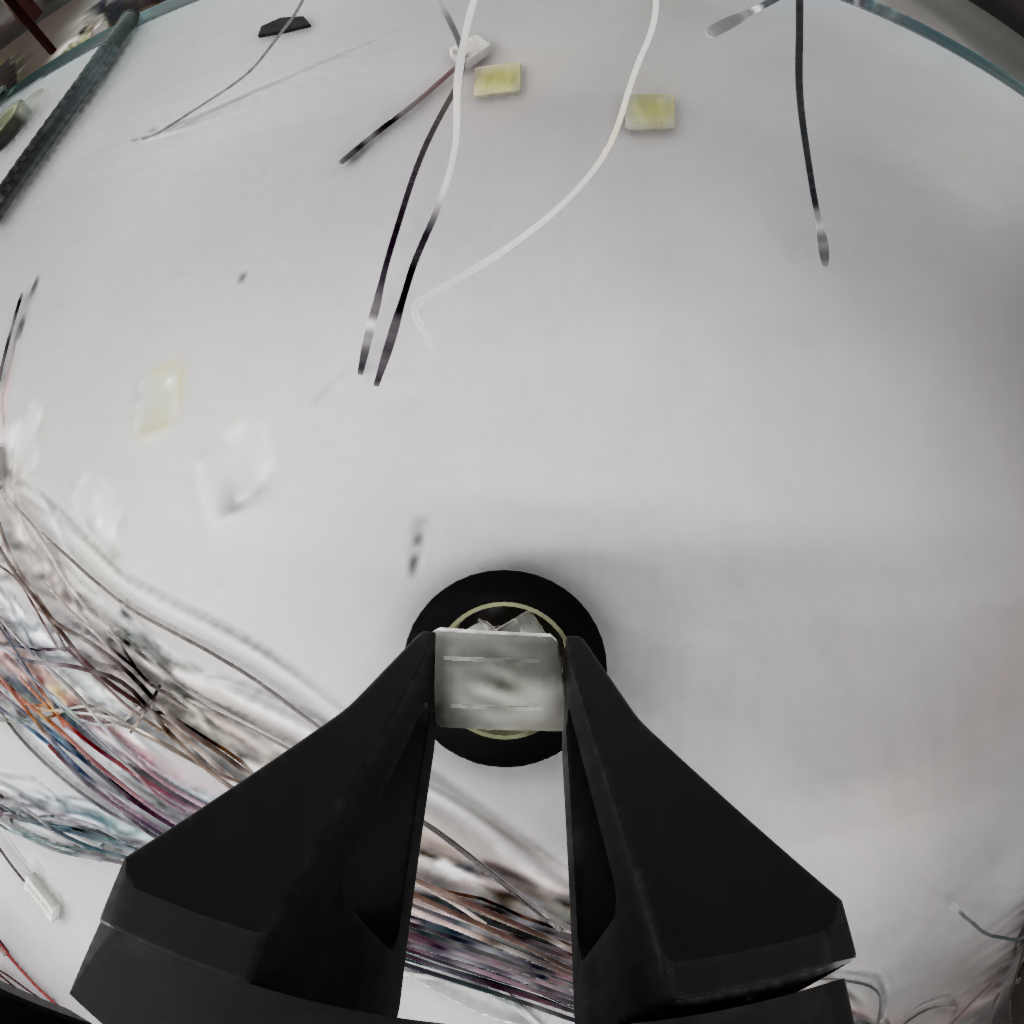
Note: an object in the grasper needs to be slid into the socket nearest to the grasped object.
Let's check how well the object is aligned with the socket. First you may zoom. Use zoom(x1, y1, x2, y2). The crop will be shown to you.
zoom(420, 520, 700, 800)
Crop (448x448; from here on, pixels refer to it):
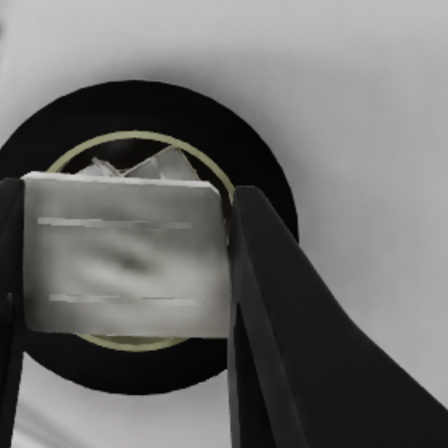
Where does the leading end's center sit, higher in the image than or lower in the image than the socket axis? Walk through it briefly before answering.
Leading end at (130, 249), socket at (134, 244)
Gap along the axis ≈ 29.7 mm
Pushed straight in, it lands at (138, 214)
Its miss has a component of 29.4 px up in the image
Scale that way ≈ 5.65 px/mm
Offset = 29.4 / 5.65 = 5.2 mm
Final answer: Higher
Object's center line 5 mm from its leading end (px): (128, 255)
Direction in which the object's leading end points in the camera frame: [0.02, 0.15, 0.99]
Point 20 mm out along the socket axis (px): (129, 269)
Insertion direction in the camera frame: [0.03, 0.11, 0.99]
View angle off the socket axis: 11°
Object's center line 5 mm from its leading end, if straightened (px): (128, 256)
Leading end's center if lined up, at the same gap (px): (125, 285)
